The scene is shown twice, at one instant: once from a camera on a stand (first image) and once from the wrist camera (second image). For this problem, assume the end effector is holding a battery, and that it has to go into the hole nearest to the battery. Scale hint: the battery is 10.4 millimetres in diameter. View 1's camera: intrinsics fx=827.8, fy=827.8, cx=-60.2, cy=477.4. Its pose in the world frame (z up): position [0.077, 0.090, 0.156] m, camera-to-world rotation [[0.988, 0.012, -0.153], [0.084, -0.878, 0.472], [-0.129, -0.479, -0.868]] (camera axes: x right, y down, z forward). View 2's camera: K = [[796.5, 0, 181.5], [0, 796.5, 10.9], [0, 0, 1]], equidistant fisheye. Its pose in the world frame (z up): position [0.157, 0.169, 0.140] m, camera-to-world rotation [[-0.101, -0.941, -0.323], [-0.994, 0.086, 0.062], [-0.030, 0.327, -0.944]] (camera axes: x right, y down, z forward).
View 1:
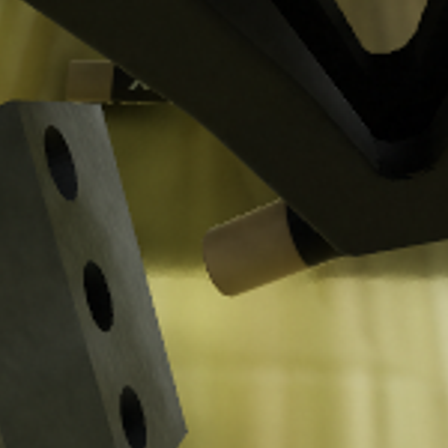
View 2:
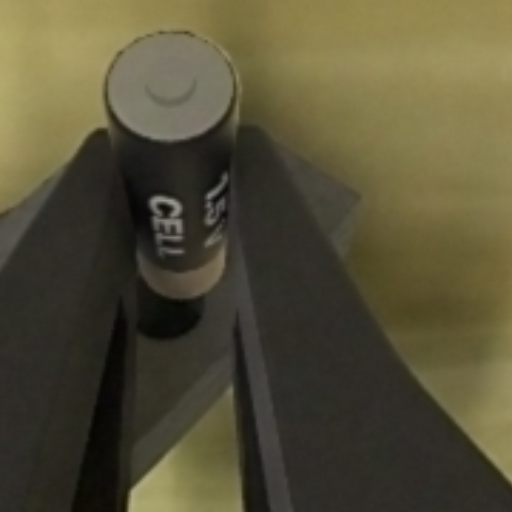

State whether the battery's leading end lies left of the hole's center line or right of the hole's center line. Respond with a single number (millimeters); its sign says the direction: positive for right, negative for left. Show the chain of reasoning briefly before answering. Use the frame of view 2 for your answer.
Leading end at (181, 259), hole at (164, 303)
Gap along the axis ≈ 20.2 mm
Pushed straight in, it lands at (190, 323)
Its miss has a component of 22.4 px right
Scale that way ≈ 6.91 px/mm
Offset = 22.4 / 6.91 = 3.2 mm
Final answer: +3.2

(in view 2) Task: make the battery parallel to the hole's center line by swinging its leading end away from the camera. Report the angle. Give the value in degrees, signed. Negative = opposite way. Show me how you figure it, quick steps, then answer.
If it were straight, the battery would be seen about 28° from end-on
It's seen about 17° from end-on
Its back end leans 28 - 17 = 11° toward the camera, so its leading end points away from the camera
Final answer: -11

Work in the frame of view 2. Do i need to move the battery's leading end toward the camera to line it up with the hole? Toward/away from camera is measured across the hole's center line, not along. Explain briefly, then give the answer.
View 2: leading end at (181, 259), hole at (164, 303)
View 1: leading end at (217, 264), hole at (98, 296)
Let g be the gap along the axis, d the offset away from view 2's camera, and s the offset to the right in view 2
s ≈ 3.2 mm
In view 2 it looks 4.9 mm out along the axis: 0.42 g + 0.91 d - 0.03 s = 4.9
In view 1 it looks 17.5 mm out along the axis: 0.95 g + 0.27 d - 0.19 s = 17.5
Solving: g = 20.1 mm, d = -3.8 mm
Final answer: No

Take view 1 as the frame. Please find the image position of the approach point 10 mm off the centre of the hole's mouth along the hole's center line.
(158, 279)

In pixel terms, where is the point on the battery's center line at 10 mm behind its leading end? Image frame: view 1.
(285, 237)

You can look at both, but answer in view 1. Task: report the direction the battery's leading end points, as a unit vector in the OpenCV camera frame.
[-0.72, 0.20, 0.67]

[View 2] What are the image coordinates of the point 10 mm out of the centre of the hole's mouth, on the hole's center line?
(158, 273)

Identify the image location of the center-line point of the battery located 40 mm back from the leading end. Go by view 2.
(171, 106)

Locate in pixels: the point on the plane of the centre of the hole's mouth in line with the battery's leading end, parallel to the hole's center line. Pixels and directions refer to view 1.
(89, 302)
